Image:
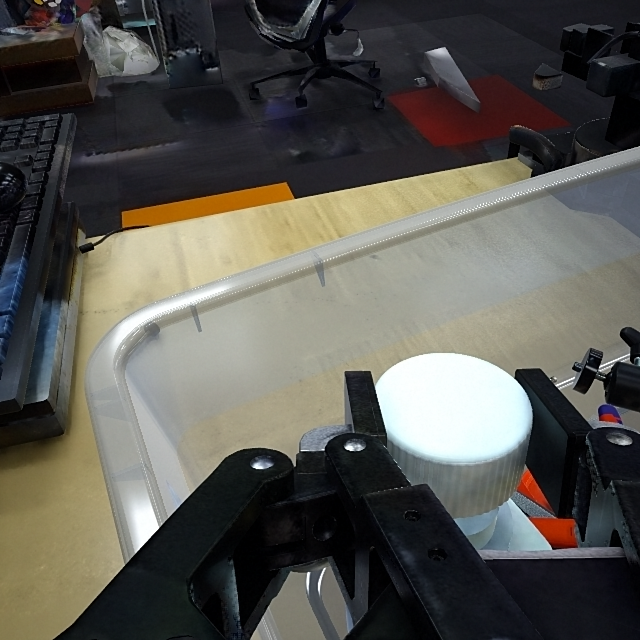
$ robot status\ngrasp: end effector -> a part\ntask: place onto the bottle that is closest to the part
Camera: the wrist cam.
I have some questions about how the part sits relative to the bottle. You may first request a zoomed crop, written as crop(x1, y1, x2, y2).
crop(320, 320, 590, 590)
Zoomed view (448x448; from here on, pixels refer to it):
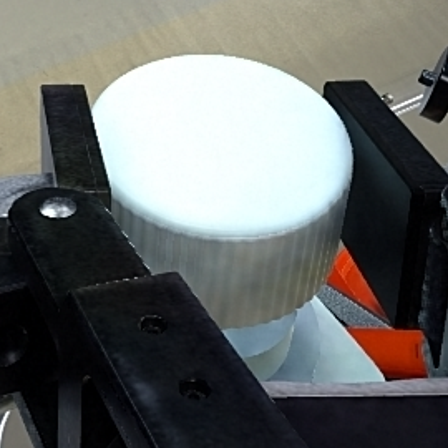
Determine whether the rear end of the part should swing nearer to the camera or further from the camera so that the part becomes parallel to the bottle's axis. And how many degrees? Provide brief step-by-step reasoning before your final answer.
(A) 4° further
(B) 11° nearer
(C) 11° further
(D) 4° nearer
If it were straight, the part would be seen about 38° from end-on
It's seen about 42° from end-on
Its rear end leans 42 - 38 = 4° further from the camera, so its bottom points nearer to the camera
Final answer: D
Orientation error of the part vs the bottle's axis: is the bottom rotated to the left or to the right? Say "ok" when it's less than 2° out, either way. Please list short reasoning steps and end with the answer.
Bottom at [207, 225]
20 mm back along its center line: [216, 135]
If it were straight, that would be at [217, 142]
The difference has a component of 1.8 px to the left
At about 6.8 px/mm, that's 1.8 / 6.8 = 0.3 mm
Its rear end leans asin(0.3 / 20) = 1° that way, so its bottom points to the right
Final answer: ok
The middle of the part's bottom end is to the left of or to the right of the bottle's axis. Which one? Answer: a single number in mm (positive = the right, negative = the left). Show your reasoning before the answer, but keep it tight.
Bottom at [207, 225], bottle at [218, 287]
Gap along the axis ≈ 22.8 mm
Pushed straight on, it lands at [197, 304]
Its miss has a component of 18.4 px to the left
Scale that way ≈ 5.77 px/mm
Offset = 18.4 / 5.77 = 3.2 mm
Final answer: -3.2
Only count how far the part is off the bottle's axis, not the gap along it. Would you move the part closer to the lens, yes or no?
No
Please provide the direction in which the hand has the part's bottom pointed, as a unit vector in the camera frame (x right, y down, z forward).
[0.05, 0.81, 0.59]
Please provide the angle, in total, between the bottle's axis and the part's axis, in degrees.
4
